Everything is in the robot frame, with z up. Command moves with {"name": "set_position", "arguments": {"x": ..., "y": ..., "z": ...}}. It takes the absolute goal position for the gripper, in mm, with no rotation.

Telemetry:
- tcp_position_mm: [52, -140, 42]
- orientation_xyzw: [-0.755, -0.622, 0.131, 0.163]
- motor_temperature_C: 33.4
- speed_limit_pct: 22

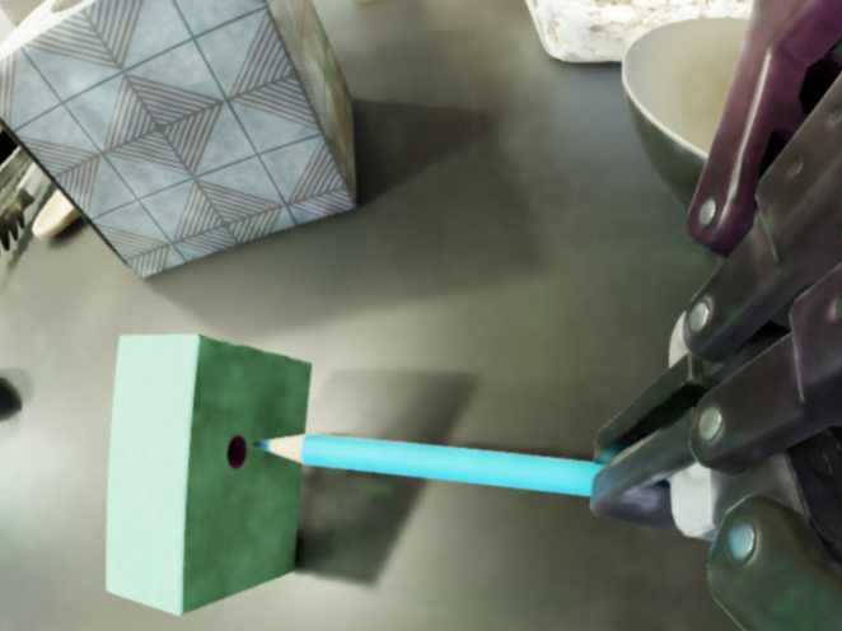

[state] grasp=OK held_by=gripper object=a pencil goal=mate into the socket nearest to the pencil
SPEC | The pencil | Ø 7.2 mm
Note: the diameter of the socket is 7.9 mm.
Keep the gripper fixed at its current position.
{"name": "set_position", "arguments": {"x": 52, "y": -140, "z": 42}}
